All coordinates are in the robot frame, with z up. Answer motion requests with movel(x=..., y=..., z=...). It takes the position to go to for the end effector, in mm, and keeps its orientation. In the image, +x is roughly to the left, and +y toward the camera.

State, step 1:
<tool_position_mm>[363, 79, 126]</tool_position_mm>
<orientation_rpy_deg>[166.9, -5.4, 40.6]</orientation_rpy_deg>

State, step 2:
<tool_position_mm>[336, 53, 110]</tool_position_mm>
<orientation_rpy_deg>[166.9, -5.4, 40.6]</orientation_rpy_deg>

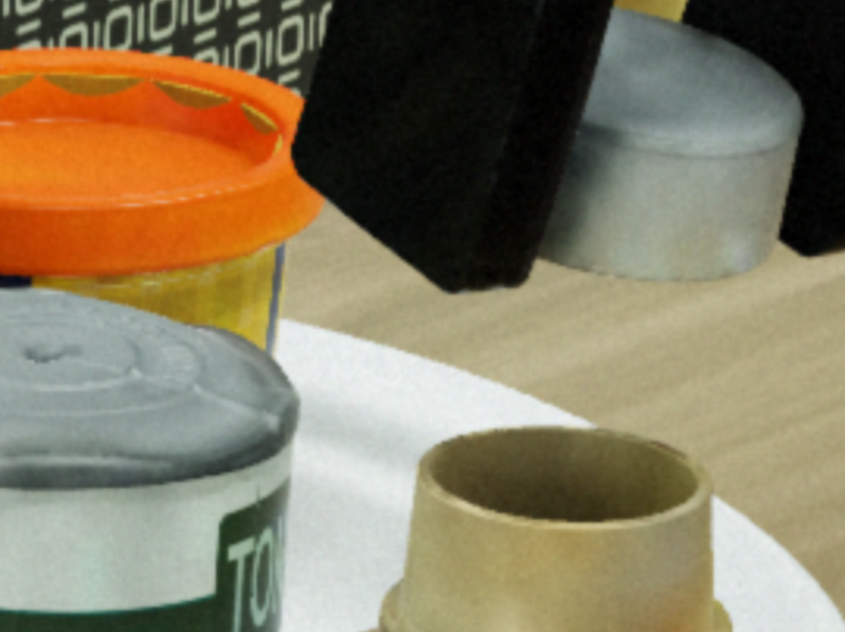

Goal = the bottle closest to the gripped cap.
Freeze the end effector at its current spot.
movel(x=336, y=53, z=110)
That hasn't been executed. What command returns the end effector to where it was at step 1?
movel(x=363, y=79, z=126)
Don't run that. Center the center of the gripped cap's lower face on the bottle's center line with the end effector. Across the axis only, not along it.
movel(x=337, y=62, z=110)
